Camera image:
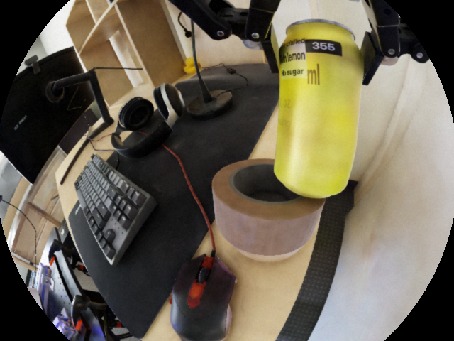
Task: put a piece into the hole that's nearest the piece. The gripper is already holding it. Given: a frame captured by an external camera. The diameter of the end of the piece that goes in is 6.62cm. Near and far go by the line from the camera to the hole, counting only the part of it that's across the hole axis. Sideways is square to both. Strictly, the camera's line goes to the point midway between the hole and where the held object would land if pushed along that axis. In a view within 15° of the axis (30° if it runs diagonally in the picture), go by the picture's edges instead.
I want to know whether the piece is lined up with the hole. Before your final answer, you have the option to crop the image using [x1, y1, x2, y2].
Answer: [170, 0, 450, 280]
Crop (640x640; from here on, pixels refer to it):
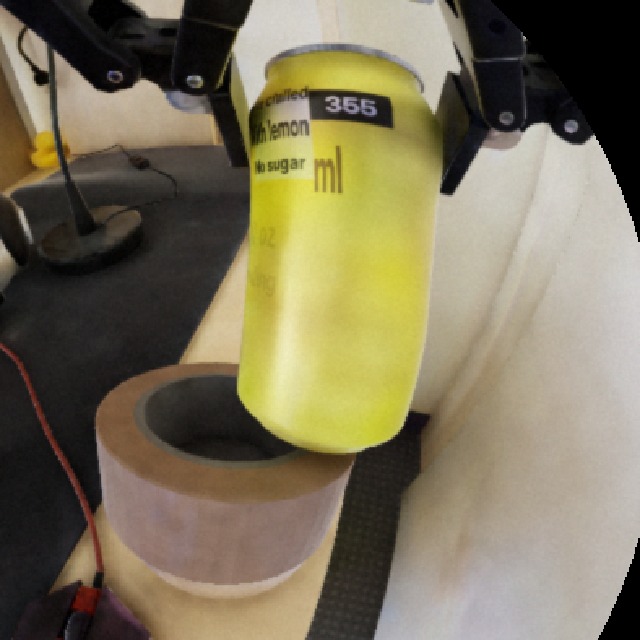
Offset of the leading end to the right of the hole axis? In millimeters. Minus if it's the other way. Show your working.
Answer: Leading end at (317, 416), hole at (229, 410)
Gap along the axis ≈ 2.2 mm
Pushed straight in, it lands at (316, 421)
Its miss has a component of 87.8 px to the right
Scale that way ≈ 2.54 px/mm
Offset = 87.8 / 2.54 = 34.6 mm
Final answer: +34.6
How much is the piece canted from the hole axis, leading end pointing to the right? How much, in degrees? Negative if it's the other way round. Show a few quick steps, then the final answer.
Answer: Leading end at (317, 416)
50 mm back along its center line: (340, 284)
If it were straight, that would be at (337, 284)
The difference has a component of 2.9 px to the right
At about 2.85 px/mm, that's 2.9 / 2.85 = 1.0 mm
Its back end leans asin(1.0 / 50) = 1° that way, so its leading end points to the left
Final answer: -1
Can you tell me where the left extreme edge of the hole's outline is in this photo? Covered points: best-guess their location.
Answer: (149, 397)
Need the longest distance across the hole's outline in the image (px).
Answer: 170 px
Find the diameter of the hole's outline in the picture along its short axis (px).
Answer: 85 px
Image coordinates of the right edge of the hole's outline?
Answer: (314, 423)
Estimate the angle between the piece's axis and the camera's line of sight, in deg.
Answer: 64 degrees
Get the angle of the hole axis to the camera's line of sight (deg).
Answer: 62 degrees
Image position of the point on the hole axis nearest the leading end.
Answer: (230, 405)
